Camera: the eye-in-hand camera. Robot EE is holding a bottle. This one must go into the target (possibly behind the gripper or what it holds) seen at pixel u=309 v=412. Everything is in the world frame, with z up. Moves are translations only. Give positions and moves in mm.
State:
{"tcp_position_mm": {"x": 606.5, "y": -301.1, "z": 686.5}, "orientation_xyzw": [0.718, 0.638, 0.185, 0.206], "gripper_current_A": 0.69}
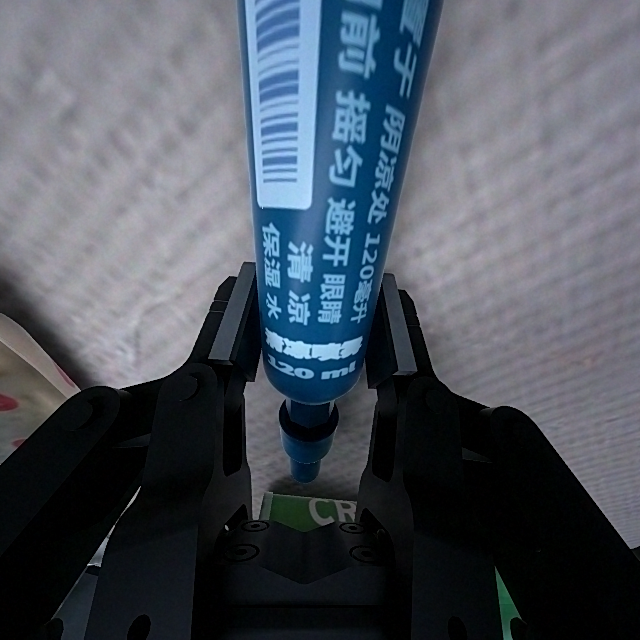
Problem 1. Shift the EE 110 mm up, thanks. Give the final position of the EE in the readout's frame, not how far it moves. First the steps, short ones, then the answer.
Now at {"x": 606.5, "y": -301.1, "z": 686.5}
Move by {"x": 0.0, "y": 0.0, "z": 110.0}
x: 606.5 + 0.0 = 606.5
y: -301.1 + 0.0 = -301.1
z: 686.5 + 110.0 = 796.5
Answer: {"x": 606.5, "y": -301.1, "z": 796.5}
